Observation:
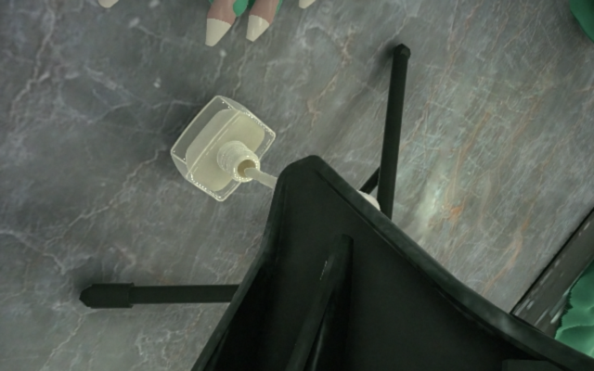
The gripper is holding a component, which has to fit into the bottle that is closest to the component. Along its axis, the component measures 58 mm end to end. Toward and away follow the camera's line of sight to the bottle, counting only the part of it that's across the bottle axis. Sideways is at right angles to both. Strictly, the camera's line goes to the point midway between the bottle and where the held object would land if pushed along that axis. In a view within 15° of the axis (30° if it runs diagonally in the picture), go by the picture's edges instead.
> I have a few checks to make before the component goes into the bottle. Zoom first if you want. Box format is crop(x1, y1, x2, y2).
crop(200, 120, 300, 220)
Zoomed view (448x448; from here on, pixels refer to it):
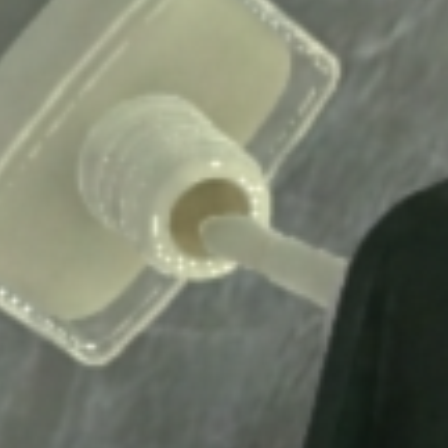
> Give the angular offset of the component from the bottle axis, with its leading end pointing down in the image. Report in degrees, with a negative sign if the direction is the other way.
8
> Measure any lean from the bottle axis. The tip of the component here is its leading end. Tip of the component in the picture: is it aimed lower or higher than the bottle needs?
lower
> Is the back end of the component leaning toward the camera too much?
No
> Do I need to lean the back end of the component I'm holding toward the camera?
Yes.
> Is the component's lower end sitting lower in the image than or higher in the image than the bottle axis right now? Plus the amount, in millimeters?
0.4 mm lower
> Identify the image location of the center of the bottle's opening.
(210, 219)
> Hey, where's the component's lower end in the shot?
(211, 226)
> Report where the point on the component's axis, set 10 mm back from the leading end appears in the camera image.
(280, 258)
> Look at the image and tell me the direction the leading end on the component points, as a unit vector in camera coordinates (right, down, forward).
[-0.60, -0.27, 0.75]
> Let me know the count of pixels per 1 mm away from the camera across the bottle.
10.8
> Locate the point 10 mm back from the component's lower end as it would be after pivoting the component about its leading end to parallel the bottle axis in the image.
(263, 269)
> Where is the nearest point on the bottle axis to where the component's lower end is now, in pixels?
(216, 224)
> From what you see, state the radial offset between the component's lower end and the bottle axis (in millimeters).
0.4
